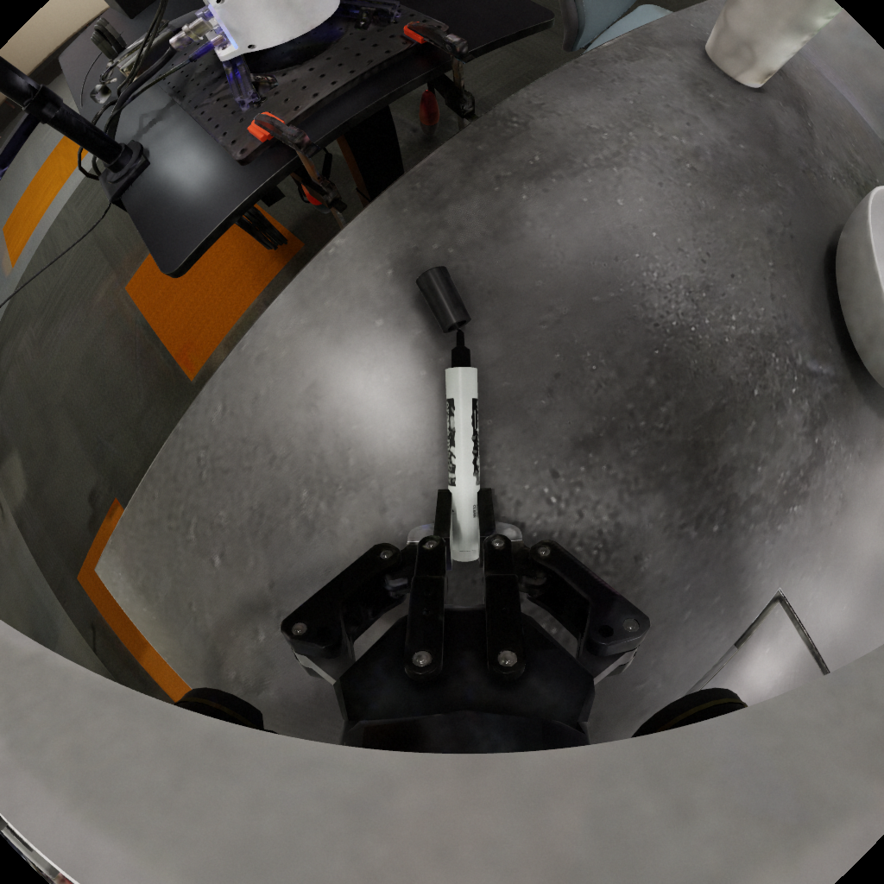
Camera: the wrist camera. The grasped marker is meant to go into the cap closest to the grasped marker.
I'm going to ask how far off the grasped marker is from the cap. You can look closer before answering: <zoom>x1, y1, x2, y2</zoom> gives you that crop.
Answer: <zoom>400, 290, 510, 400</zoom>
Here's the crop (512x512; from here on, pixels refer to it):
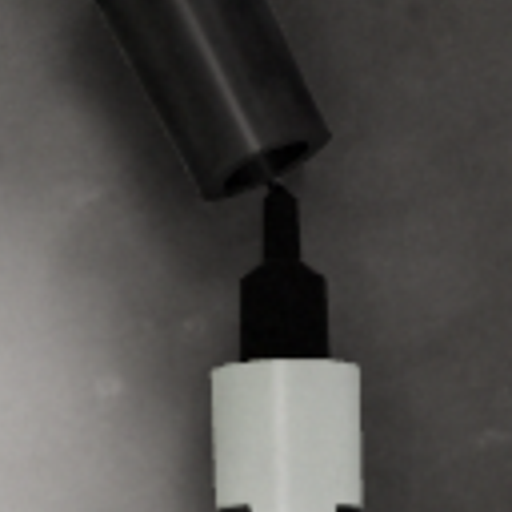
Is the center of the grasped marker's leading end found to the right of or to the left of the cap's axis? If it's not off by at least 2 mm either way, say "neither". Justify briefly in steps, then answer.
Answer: Leading end at (279, 181), cap at (266, 165)
Gap along the axis ≈ 2.8 mm
Pushed straight in, it lands at (268, 159)
Its miss has a component of 4.0 px to the right
Scale that way ≈ 9.05 px/mm
Offset = 4.0 / 9.05 = 0.4 mm
Final answer: neither
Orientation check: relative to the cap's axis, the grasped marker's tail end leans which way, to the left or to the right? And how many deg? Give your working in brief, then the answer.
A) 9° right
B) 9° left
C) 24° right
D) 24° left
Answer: Leading end at (279, 181)
30 mm back along its center line: (287, 453)
If it were straight, that would be at (401, 426)
The difference has a component of 113.6 px to the left
At about 9.26 px/mm, that's 113.6 / 9.26 = 12.3 mm
Its tail end leans asin(12.3 / 30) = 24° that way, so its leading end points to the right
Final answer: D
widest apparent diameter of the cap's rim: 95 px
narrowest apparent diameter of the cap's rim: 22 px
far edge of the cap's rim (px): (271, 174)
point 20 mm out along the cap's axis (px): (346, 324)
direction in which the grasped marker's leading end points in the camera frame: [-0.02, -1.00, -0.03]
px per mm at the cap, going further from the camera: 2.1
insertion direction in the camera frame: [-0.43, -0.90, -0.01]
